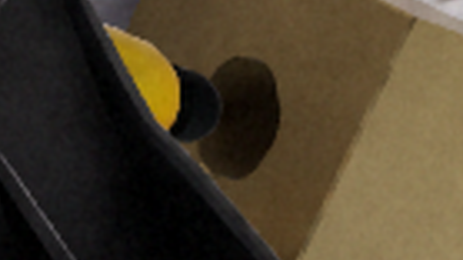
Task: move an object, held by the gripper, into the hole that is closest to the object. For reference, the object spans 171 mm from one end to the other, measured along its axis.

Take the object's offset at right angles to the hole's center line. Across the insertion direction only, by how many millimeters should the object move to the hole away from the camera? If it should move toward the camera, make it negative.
+7.3 mm
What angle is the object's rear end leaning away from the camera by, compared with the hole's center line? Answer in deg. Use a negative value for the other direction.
-10
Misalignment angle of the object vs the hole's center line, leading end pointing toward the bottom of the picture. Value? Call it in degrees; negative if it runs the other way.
-3
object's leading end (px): [203, 109]
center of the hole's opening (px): [235, 116]
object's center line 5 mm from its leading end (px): [183, 105]
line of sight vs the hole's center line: 50°
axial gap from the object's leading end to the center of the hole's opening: 12.9 mm
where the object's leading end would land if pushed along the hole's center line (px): [261, 126]
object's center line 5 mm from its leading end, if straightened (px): [180, 103]
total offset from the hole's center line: 7.3 mm
